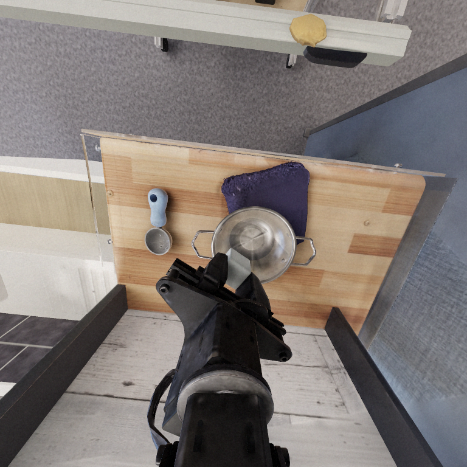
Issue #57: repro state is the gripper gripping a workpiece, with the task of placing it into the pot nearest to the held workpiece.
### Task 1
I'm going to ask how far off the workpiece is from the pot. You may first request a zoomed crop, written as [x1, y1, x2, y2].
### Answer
[130, 130, 360, 360]
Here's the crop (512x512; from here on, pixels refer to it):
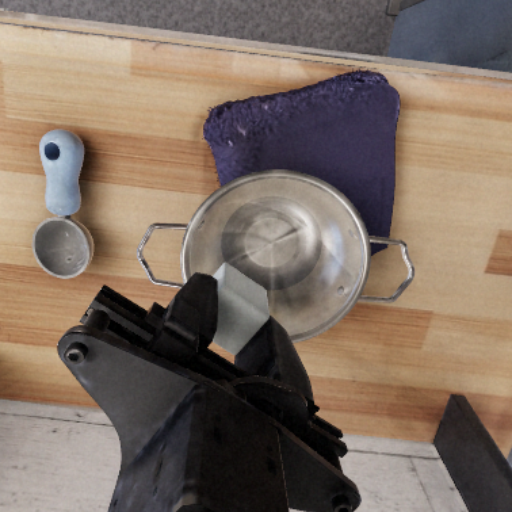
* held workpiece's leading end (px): [230, 294]

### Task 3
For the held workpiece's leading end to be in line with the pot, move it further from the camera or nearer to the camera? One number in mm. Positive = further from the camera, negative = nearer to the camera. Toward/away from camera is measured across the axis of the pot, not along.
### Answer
-1.5

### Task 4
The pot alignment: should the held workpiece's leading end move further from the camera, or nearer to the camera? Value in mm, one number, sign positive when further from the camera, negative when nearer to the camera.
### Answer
-1.5
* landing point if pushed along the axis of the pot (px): [231, 271]
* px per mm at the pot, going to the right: 2.0

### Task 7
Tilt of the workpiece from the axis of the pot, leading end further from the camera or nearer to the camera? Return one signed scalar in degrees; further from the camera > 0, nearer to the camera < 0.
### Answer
0.7

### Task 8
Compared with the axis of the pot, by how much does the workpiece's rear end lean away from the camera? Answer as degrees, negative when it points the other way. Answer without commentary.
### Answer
-0.7
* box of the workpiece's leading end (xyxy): [194, 260, 267, 326]

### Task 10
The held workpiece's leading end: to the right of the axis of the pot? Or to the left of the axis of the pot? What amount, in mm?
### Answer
22.8 mm left

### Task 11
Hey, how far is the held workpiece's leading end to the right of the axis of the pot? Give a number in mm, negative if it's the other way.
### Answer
-22.8
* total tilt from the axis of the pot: 0.7 degrees
